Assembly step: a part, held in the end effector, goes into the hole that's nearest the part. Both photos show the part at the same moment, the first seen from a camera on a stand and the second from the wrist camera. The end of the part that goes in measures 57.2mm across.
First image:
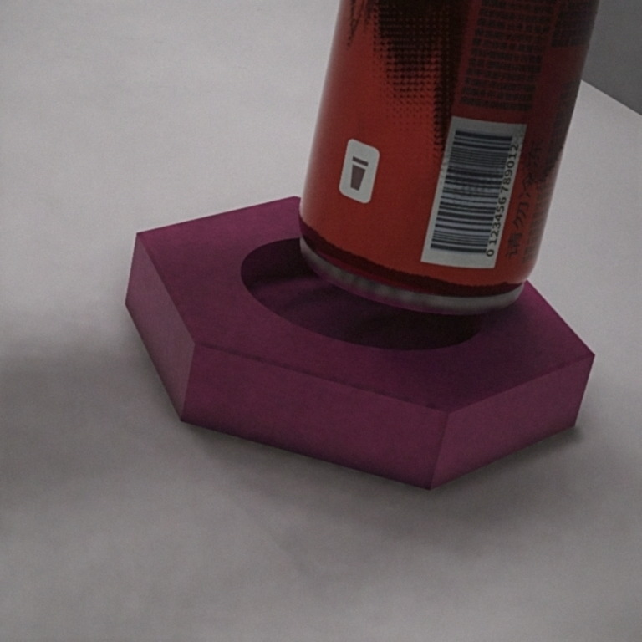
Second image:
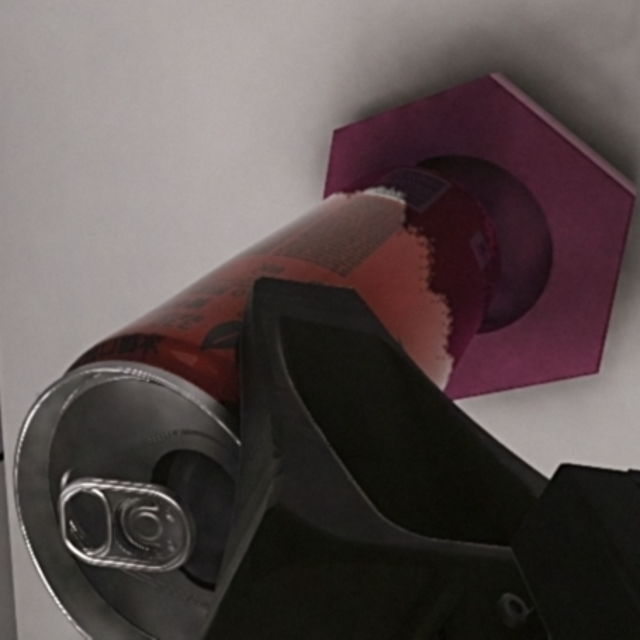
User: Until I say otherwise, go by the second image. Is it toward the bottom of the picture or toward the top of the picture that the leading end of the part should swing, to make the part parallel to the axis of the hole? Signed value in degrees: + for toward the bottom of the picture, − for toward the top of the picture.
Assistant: 4

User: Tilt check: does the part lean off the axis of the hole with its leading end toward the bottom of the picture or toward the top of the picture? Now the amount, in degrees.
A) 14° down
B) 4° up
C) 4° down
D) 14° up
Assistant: B

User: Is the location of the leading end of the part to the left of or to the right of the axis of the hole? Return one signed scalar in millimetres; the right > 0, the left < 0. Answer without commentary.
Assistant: -12.0

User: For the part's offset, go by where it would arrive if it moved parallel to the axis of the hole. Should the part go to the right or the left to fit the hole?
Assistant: It should go to the right.
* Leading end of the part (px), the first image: [409, 272]
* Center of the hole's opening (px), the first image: [363, 290]
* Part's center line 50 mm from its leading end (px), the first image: [453, 68]
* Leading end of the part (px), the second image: [418, 245]
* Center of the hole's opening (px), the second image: [457, 245]
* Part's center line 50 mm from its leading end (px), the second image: [363, 301]
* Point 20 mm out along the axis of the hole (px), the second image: [443, 260]
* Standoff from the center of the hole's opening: 4.1 mm
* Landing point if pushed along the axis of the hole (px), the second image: [421, 242]
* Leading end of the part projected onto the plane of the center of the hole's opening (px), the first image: [405, 288]
